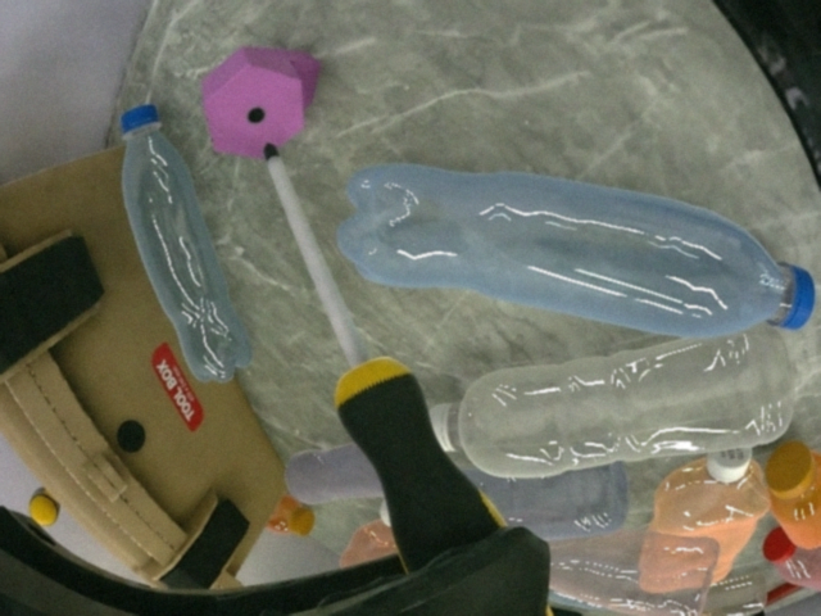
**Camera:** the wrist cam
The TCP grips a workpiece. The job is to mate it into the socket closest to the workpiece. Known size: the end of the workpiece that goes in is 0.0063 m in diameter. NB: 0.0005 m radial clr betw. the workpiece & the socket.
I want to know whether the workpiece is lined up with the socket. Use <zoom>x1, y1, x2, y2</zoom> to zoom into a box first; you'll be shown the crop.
<zoom>180, 60, 310, 190</zoom>
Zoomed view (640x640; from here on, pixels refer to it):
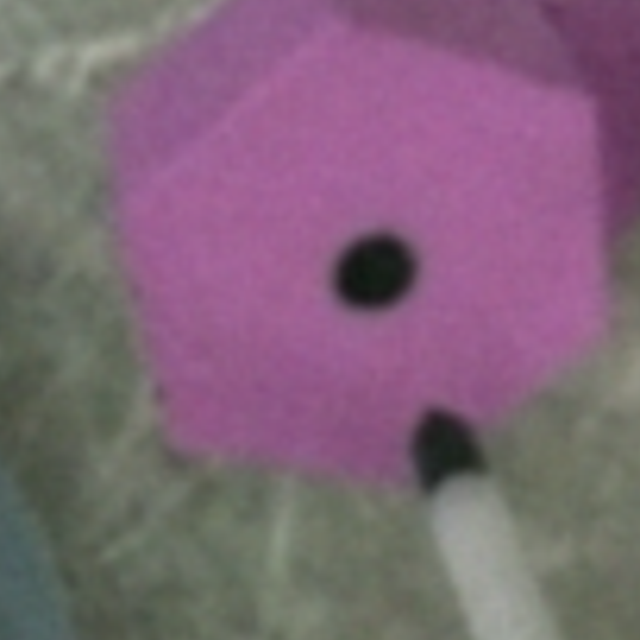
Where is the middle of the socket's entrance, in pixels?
[375, 272]
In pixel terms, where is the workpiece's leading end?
[431, 415]
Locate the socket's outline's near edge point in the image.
[364, 239]
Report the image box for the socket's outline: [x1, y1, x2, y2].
[336, 236, 414, 308]
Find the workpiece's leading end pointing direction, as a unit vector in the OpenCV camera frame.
[-0.45, -0.82, 0.35]
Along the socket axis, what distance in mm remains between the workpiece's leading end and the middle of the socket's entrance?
24 mm
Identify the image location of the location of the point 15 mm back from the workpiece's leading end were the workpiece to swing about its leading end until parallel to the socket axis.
[467, 513]
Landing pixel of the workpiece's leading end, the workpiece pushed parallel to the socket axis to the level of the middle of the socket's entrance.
[385, 288]
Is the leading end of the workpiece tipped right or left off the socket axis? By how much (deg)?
0°
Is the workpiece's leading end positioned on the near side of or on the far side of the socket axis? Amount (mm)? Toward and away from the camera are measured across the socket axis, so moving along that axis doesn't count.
2 mm to the far side
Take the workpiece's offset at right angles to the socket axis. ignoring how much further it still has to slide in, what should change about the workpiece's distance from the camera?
make it closer
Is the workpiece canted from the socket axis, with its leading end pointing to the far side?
no
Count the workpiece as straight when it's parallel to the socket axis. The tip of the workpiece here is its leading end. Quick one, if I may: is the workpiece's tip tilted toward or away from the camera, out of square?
Toward
